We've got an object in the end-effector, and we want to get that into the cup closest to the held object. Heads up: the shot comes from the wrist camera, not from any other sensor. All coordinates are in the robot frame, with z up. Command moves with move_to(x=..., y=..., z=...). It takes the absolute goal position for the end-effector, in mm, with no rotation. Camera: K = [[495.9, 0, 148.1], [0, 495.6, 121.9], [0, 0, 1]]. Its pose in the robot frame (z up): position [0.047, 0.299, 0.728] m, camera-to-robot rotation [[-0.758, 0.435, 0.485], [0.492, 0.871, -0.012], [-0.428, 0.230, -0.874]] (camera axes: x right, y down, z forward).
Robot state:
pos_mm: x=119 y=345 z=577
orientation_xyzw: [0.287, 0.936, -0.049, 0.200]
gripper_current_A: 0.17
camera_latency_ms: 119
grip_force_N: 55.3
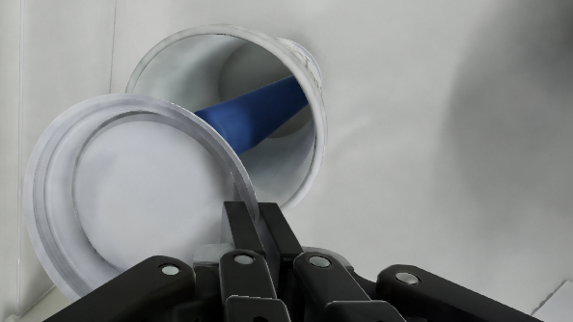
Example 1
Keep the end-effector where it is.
move_to(x=119, y=345, z=577)

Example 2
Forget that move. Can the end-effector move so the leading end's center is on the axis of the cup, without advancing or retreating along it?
move_to(x=96, y=334, z=577)
